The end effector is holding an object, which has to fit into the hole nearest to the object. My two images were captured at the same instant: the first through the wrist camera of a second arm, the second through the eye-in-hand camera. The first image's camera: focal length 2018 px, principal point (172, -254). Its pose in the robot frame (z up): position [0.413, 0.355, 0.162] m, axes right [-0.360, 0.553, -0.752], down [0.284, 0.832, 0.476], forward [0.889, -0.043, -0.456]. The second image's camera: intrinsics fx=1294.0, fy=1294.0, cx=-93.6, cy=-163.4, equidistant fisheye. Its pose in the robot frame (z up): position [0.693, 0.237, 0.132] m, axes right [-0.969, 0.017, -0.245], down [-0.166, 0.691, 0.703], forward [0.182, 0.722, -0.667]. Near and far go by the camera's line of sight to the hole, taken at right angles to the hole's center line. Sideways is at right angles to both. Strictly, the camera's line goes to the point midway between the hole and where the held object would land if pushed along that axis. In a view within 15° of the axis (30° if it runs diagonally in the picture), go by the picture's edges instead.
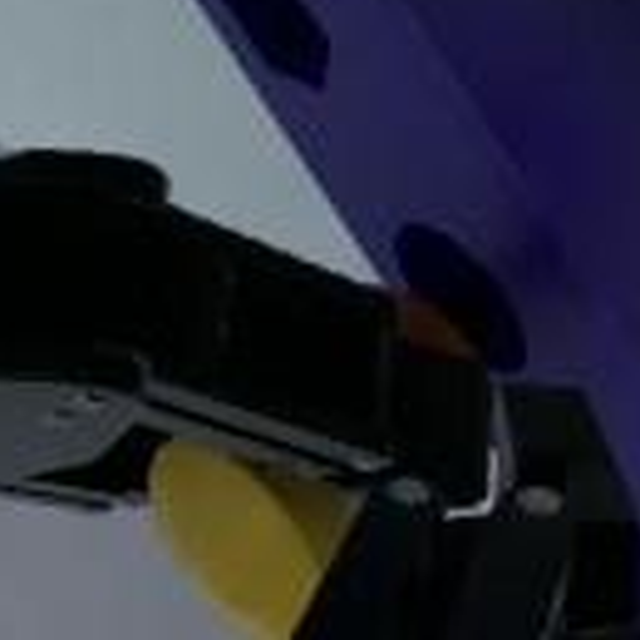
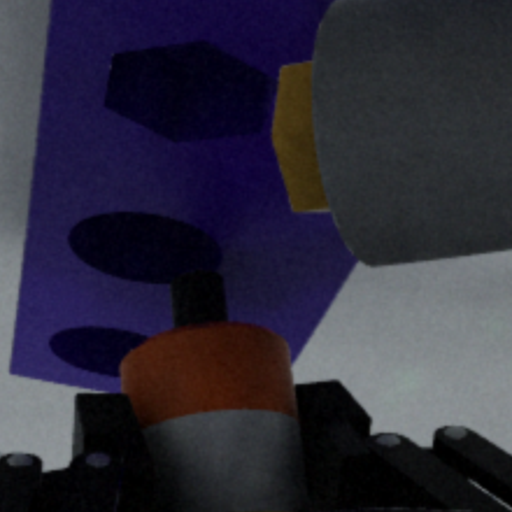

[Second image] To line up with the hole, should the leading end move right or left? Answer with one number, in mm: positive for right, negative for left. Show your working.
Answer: Leading end at (196, 279), hole at (144, 249)
Gap along the axis ≈ 3.8 mm
Pushed straight in, it lands at (199, 259)
Its miss has a component of 55.3 px right
Scale that way ≈ 6.02 px/mm
Offset = 55.3 / 6.02 = 9.2 mm
Answer: -9.2
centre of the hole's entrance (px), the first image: (458, 298)
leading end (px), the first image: (472, 312)
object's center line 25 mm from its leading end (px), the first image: (364, 418)
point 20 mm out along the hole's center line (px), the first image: (361, 384)
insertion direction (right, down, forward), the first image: [0.75, -0.48, 0.46]
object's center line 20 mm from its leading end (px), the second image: (207, 392)
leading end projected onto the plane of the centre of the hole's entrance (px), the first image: (490, 295)

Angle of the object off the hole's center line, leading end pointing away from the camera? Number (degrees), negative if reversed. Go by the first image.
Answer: 13

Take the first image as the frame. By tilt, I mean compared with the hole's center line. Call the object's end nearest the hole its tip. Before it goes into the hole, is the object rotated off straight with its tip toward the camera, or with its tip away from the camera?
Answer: It's rotated with its tip away from the camera.
